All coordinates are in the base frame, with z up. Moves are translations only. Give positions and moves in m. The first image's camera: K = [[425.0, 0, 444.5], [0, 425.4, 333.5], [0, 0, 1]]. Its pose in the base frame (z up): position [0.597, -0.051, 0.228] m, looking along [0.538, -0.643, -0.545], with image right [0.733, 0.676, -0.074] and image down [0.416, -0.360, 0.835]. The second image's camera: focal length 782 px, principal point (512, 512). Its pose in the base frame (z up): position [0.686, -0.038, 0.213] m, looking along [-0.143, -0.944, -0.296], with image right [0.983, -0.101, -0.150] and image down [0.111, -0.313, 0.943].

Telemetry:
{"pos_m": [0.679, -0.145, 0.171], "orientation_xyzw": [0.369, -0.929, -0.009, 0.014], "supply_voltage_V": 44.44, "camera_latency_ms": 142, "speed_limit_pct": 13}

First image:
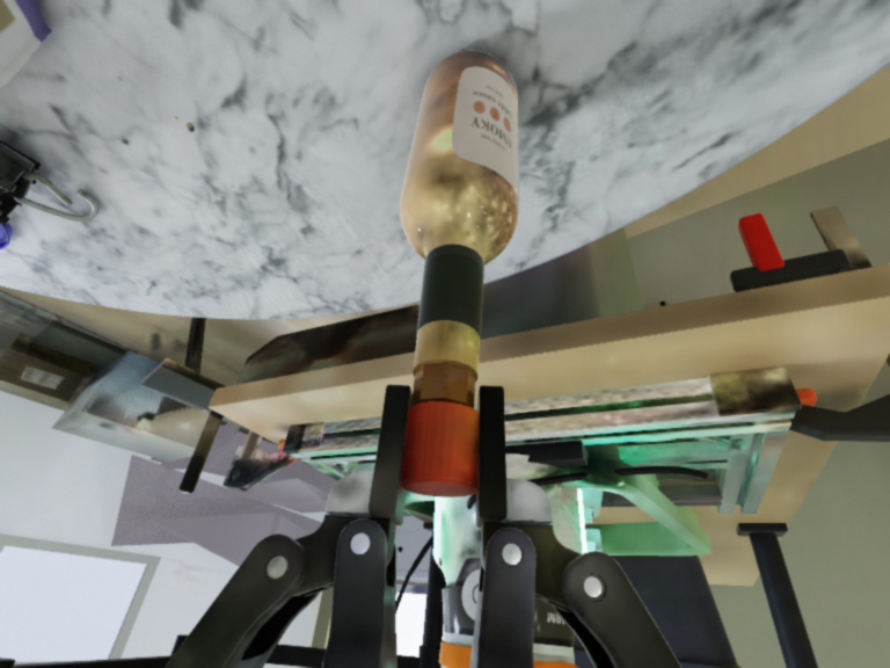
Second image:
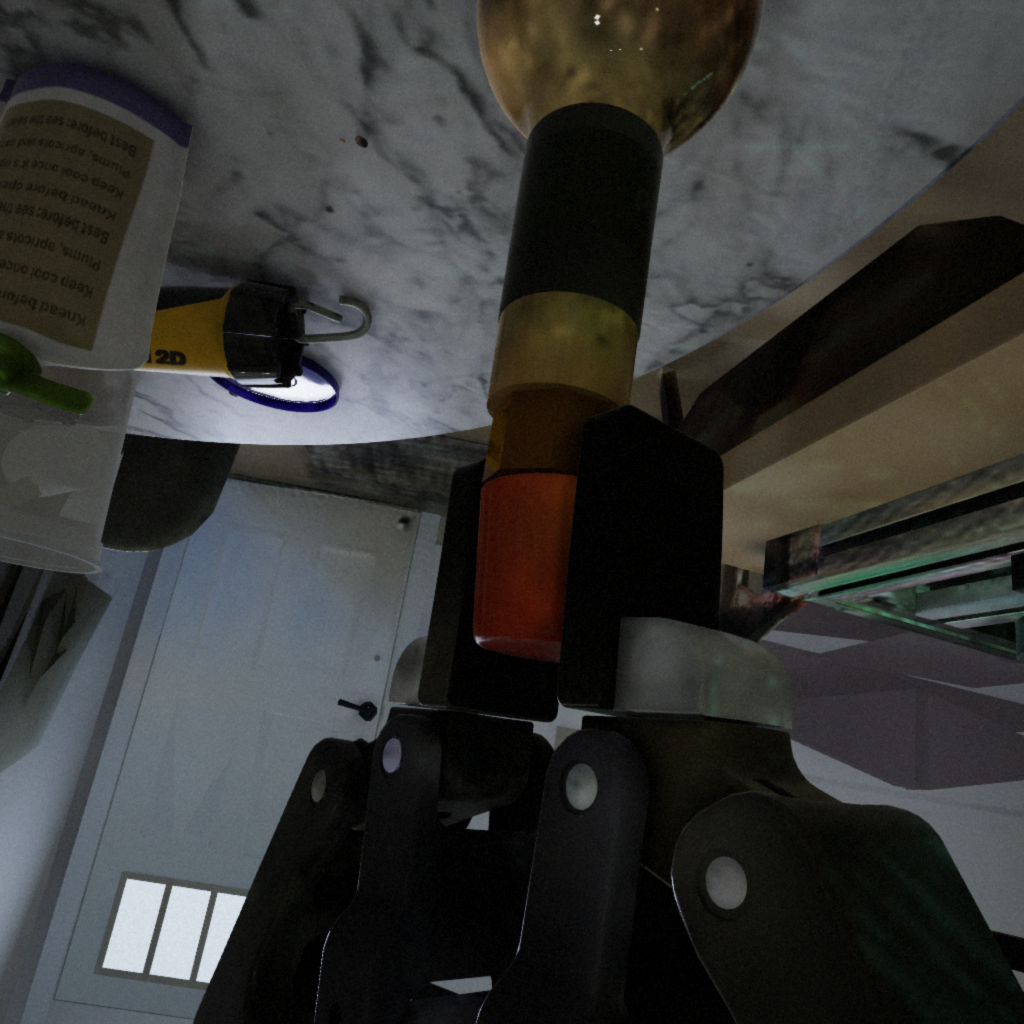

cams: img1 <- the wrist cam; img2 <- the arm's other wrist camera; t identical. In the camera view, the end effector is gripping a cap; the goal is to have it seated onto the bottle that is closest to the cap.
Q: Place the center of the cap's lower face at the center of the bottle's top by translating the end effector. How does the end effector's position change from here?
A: [-0.002, 0.001, -0.001]

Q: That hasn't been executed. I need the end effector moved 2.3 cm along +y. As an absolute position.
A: [0.679, -0.122, 0.171]

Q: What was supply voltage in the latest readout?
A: 44.44 V
